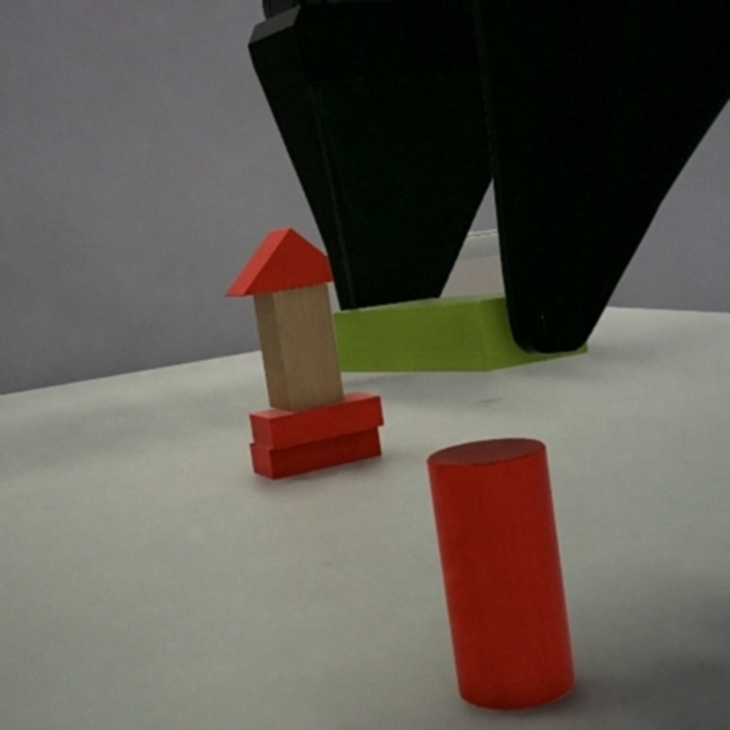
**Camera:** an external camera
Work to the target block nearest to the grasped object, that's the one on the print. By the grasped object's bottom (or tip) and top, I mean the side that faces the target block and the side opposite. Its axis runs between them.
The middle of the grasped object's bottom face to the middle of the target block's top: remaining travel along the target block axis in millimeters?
18.5 mm

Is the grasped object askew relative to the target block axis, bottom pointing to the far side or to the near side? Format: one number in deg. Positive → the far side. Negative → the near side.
-3

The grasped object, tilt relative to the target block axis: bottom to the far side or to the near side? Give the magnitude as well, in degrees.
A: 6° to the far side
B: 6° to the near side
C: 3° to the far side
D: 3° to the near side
D

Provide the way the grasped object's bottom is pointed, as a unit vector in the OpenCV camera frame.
[0.12, 0.99, 0.07]

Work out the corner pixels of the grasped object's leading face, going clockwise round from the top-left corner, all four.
[339, 372], [433, 356], [589, 352], [487, 371]

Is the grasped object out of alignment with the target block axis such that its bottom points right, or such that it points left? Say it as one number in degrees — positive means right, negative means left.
-1

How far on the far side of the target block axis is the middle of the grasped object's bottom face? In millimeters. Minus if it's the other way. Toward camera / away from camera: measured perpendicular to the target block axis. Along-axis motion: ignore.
1.3

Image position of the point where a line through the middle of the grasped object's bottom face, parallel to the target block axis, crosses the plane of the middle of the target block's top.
[469, 451]

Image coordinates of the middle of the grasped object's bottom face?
[457, 363]

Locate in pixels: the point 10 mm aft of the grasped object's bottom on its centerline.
[451, 314]

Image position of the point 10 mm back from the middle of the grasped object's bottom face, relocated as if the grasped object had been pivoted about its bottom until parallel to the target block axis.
[450, 314]

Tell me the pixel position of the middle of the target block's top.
[485, 450]
